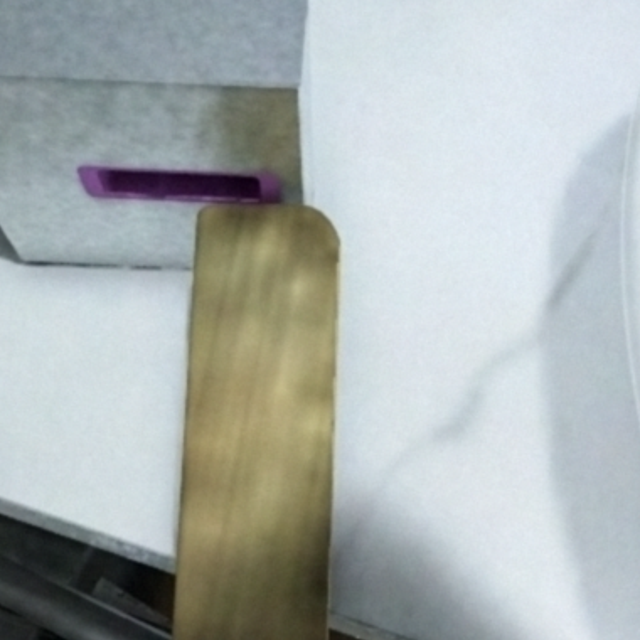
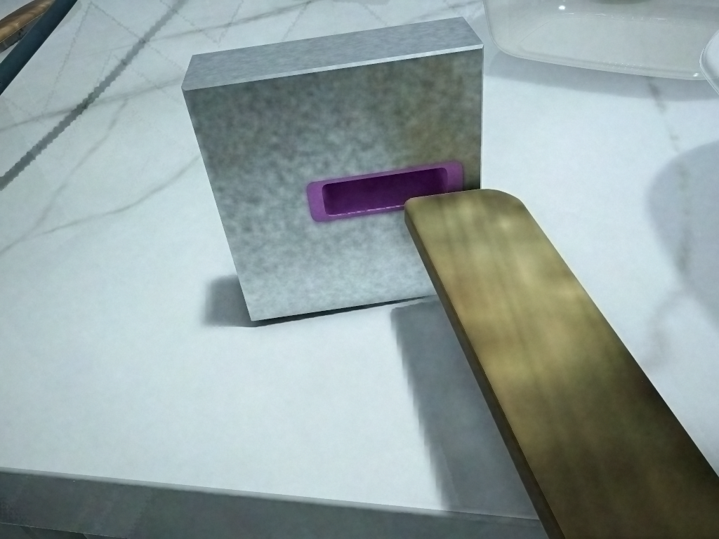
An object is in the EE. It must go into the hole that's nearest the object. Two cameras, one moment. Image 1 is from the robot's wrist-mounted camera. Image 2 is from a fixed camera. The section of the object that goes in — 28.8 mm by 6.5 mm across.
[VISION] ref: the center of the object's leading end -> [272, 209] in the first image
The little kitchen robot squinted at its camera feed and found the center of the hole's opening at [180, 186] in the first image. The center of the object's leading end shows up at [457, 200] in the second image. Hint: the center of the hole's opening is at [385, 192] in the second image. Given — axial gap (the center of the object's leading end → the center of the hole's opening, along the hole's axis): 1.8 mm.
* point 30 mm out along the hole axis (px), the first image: [162, 324]
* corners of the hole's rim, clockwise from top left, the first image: [95, 169], [259, 176], [262, 202], [105, 195]
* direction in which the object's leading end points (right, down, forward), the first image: [0.01, -0.87, 0.49]
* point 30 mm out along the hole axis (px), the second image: [403, 263]
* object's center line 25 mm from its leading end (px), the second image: [484, 250]
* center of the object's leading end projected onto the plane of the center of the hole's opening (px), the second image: [456, 196]
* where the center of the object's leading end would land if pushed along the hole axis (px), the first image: [272, 201]

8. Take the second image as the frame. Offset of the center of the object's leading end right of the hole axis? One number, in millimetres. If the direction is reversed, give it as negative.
16.7

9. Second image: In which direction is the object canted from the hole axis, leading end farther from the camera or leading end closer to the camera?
farther

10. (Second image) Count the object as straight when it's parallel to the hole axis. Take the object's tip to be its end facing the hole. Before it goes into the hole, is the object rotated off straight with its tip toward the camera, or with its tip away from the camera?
It's rotated with its tip away from the camera.

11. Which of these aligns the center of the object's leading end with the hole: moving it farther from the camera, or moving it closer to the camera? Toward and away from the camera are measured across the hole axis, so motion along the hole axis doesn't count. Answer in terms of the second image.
closer

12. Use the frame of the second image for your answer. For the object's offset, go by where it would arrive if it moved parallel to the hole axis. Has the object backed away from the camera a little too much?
Yes

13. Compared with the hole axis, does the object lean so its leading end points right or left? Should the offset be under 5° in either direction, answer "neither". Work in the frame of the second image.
neither

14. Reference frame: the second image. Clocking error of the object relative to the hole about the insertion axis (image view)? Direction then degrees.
CW 4 deg

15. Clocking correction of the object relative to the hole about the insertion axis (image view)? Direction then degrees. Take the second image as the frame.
CCW 4 deg

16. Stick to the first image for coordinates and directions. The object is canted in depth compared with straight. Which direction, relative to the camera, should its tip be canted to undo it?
Toward the camera

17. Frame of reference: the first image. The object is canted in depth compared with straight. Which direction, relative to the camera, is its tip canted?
Away from the camera
